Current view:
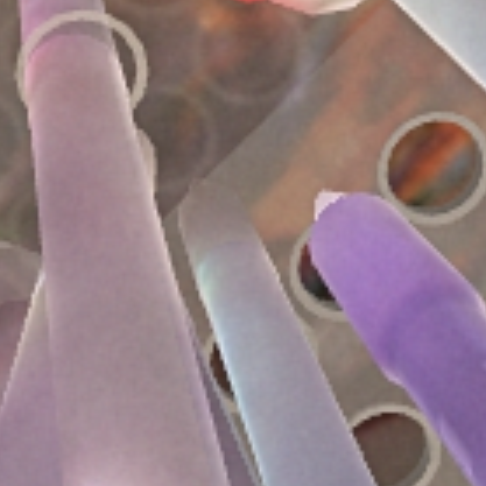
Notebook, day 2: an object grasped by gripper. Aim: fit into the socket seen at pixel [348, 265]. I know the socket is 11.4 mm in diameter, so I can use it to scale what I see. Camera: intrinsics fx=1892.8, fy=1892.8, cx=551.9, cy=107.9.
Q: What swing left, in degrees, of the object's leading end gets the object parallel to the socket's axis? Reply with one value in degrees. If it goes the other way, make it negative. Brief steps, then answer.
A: Leading end at (322, 196)
50 mm back along its center line: (450, 357)
If it were straight, that would be at (442, 379)
The difference has a component of 9.0 px right
At about 10.98 px/mm, that's 9.0 / 10.98 = 0.8 mm
Its rear end leans asin(0.8 / 50) = 1° that way, so its leading end points left
Answer: -1
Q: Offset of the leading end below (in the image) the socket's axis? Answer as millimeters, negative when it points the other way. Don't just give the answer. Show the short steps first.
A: Leading end at (322, 196), socket at (348, 265)
Gap along the axis ≈ 1.4 mm
Pushed straight in, it lands at (320, 192)
Its miss has a component of 75.5 px up in the image
Scale that way ≈ 8.19 px/mm
Offset = 75.5 / 8.19 = 9.2 mm
Answer: -9.2
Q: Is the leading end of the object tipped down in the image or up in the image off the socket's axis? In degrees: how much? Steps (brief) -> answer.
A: Leading end at (322, 196)
50 mm back along its center line: (450, 357)
If it were straight, that would be at (442, 379)
The difference has a component of 20.3 px up in the image
At about 10.3 px/mm, that's 20.3 / 10.3 = 2.0 mm
Its rear end leans asin(2.0 / 50) = 2° that way, so its leading end points down in the image
Answer: Down, 2°
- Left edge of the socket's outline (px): (298, 271)
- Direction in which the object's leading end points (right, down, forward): [-0.34, -0.24, 0.91]
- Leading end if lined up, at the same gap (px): (350, 269)
